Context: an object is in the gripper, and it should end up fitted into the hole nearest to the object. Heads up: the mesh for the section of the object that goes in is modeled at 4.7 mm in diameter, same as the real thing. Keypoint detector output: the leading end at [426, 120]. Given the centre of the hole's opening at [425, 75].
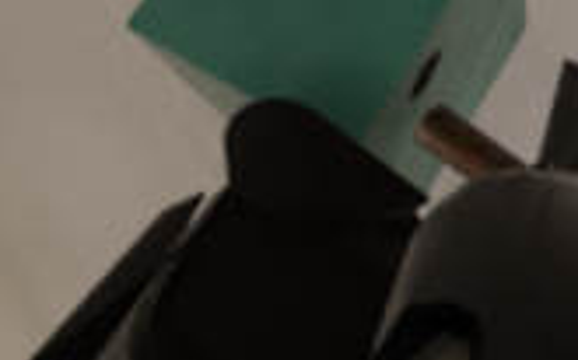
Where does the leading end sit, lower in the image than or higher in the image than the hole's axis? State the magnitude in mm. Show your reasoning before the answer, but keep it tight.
Leading end at [426, 120], hole at [425, 75]
Gap along the axis ≈ 2.7 mm
Pushed straight in, it lands at [404, 108]
Its miss has a component of 38.8 px down in the image
Scale that way ≈ 9.48 px/mm
Offset = 38.8 / 9.48 = 4.1 mm
Final answer: 4.1 mm lower
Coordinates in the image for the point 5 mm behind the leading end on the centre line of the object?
[463, 147]
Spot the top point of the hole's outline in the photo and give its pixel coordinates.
[438, 52]
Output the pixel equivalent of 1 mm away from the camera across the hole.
1.9
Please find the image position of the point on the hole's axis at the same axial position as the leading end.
[446, 87]
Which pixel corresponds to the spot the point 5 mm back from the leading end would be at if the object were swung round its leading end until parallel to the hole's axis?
[466, 143]
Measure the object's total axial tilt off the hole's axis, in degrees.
7
